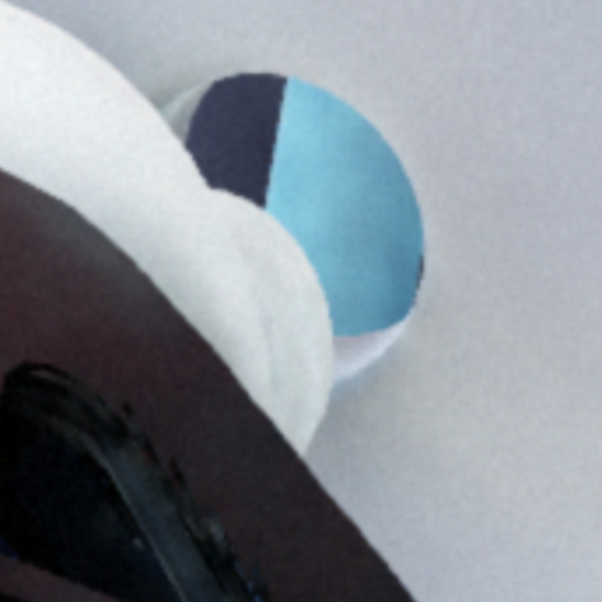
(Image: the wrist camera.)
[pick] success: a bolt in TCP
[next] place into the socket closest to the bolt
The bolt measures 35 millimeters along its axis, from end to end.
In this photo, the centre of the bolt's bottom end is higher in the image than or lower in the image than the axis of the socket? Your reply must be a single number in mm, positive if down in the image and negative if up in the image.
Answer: 3
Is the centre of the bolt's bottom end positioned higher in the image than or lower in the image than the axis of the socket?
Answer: lower
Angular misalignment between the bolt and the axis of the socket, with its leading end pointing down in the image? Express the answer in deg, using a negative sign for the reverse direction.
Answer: 10.1
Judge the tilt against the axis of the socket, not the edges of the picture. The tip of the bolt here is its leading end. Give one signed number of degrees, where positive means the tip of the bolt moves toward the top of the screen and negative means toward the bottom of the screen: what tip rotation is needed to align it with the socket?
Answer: 10.1
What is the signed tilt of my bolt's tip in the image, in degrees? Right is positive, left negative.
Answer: 10.5°
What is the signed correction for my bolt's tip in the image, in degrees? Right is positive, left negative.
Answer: -10.5°
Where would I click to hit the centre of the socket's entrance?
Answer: [265, 235]
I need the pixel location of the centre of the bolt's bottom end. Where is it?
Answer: [220, 340]
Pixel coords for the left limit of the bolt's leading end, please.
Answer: [97, 319]
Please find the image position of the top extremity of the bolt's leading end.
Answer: [234, 192]
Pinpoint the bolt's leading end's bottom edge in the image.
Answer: [206, 488]
